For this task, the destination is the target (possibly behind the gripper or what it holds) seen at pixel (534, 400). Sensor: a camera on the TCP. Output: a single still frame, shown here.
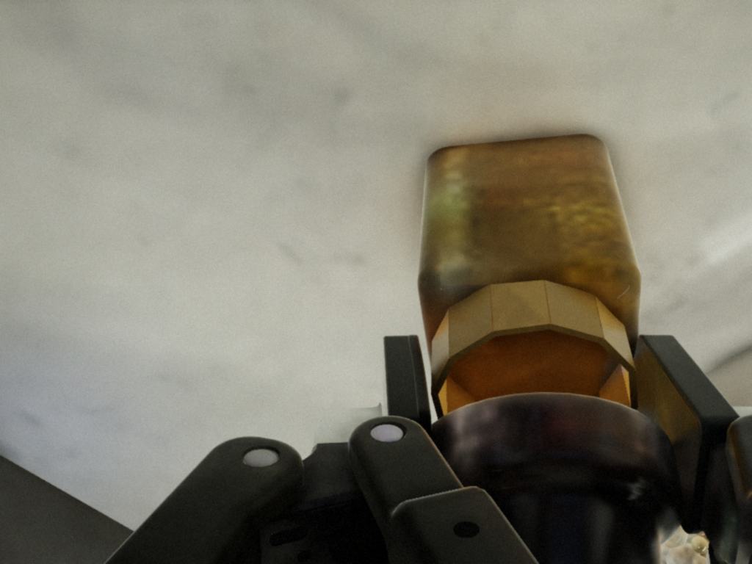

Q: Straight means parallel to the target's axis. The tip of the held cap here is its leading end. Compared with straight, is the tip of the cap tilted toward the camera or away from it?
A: The tip is tilted 10° toward the camera.
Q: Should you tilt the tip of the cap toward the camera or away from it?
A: away
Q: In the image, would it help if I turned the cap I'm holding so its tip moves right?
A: No
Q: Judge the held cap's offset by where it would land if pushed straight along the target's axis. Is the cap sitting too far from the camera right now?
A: Yes
